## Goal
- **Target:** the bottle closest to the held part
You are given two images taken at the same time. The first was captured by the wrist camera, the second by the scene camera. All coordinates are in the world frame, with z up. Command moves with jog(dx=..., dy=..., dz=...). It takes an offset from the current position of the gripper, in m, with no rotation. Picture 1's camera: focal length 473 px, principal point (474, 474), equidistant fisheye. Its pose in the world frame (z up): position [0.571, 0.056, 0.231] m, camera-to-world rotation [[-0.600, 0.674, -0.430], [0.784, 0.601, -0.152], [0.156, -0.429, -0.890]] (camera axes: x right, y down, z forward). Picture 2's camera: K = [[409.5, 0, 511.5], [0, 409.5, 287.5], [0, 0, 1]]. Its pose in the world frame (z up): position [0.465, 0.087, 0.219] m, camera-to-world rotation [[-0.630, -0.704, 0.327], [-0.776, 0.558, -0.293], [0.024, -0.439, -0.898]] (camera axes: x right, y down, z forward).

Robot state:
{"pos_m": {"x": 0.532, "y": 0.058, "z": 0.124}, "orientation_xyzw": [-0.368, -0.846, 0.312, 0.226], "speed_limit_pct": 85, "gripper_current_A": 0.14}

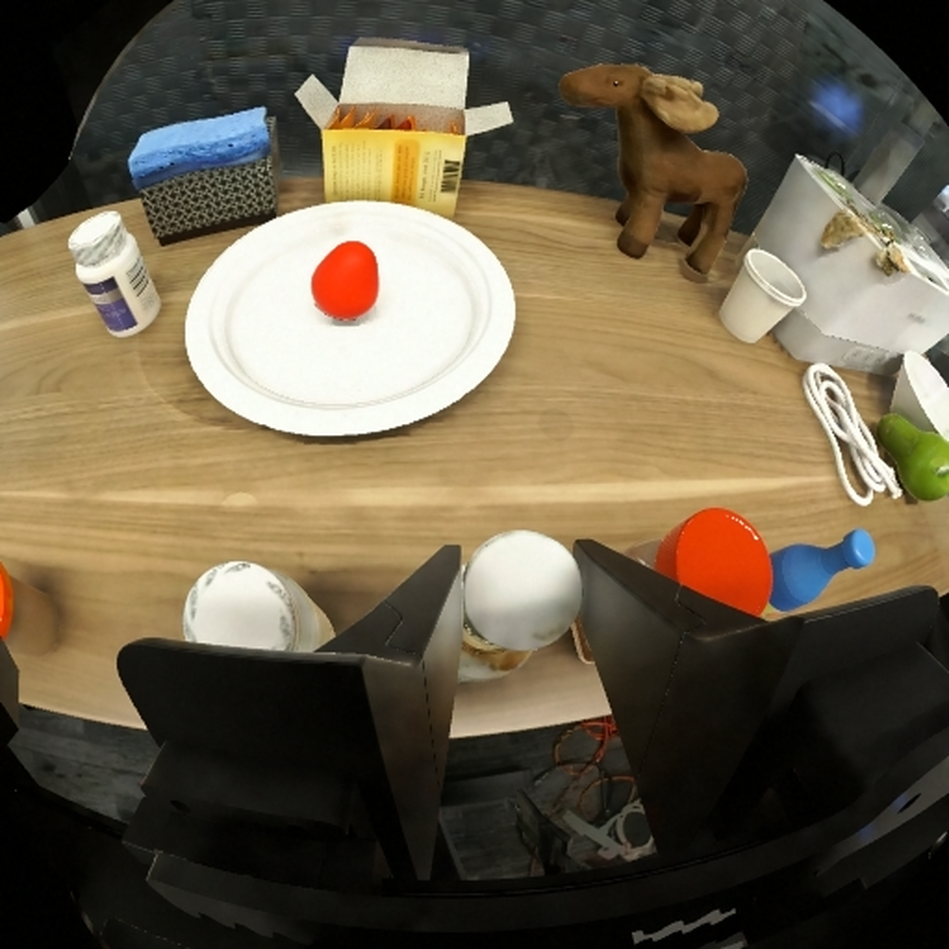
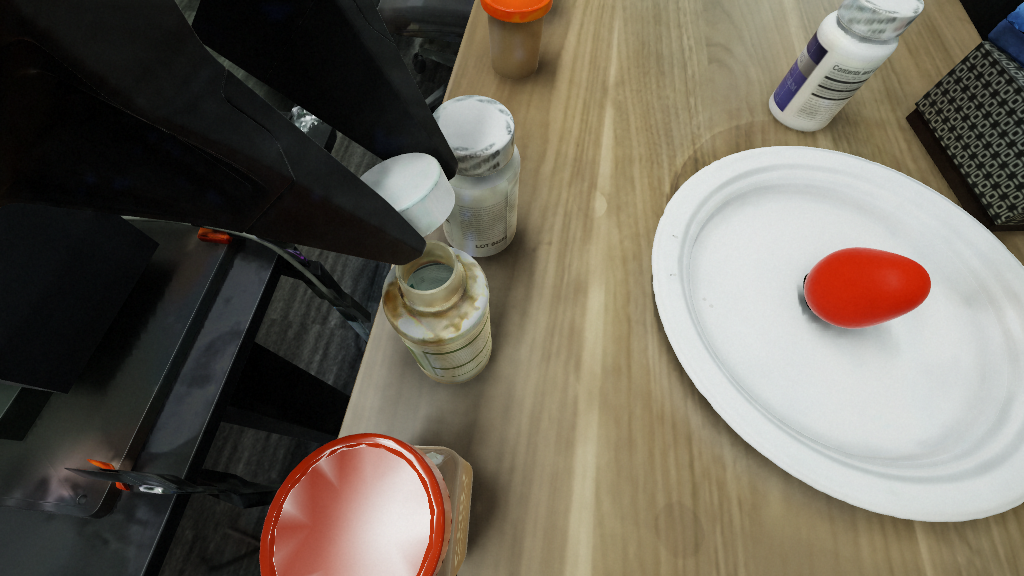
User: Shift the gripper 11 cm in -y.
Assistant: jog(dx=0.000, dy=-0.110, dz=0.000)
